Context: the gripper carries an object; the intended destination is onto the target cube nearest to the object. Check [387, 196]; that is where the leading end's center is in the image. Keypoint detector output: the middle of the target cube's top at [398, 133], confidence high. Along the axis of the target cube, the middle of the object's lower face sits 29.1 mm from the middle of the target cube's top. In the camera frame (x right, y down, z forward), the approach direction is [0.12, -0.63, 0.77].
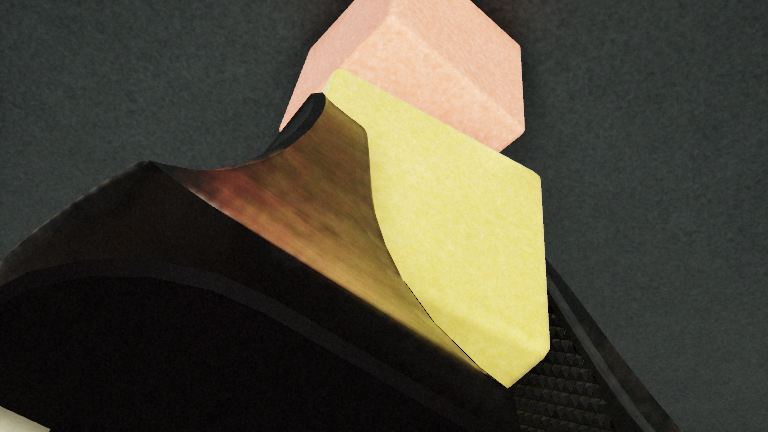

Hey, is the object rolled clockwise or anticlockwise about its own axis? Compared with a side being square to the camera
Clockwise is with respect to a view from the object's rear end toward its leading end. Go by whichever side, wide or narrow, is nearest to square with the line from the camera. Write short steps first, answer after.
Across its leading end, its midline runs from [288, 146] to [479, 243]
Square to the camera, that would run from [279, 176] to [495, 217]
So it's rolled about 20° clockwise
So: Clockwise
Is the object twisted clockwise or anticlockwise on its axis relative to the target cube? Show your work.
Across its leading end, its midline runs from [288, 146] to [479, 243]
Matched to the target cube, that would run from [300, 131] to [465, 256]
So it's rolled about 12° anticlockwise
So: Anticlockwise
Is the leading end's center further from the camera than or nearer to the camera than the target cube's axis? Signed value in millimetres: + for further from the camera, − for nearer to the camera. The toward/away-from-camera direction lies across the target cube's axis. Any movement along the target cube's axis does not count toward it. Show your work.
Leading end at [387, 196], target cube at [398, 133]
Gap along the axis ≈ 29.1 mm
Pushed straight on, it lands at [404, 101]
Its miss has a component of 33.0 px nearer to the camera
Scale that way ≈ 4.49 px/mm
Offset = 33.0 / 4.49 = 7.3 mm
So: -7.3
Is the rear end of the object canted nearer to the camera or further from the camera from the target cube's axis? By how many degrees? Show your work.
Leading end at [387, 196]
10 mm back along its center line: [379, 239]
If it were straight, that would be at [379, 238]
The difference has a component of 0.9 px further from the camera
At about 5.08 px/mm, that's 0.9 / 5.08 = 0.2 mm
Its rear end leans asin(0.2 / 10) = 1° that way, so its leading end points nearer to the camera
So: Further, 1°
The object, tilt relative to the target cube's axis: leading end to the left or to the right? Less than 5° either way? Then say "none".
none
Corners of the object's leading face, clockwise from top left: [338, 61], [544, 173], [425, 303], [246, 218]
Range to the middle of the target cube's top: 14.7 cm
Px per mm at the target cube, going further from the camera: 4.4
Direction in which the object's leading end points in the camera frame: [0.12, -0.64, 0.76]
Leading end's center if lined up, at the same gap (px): [380, 231]
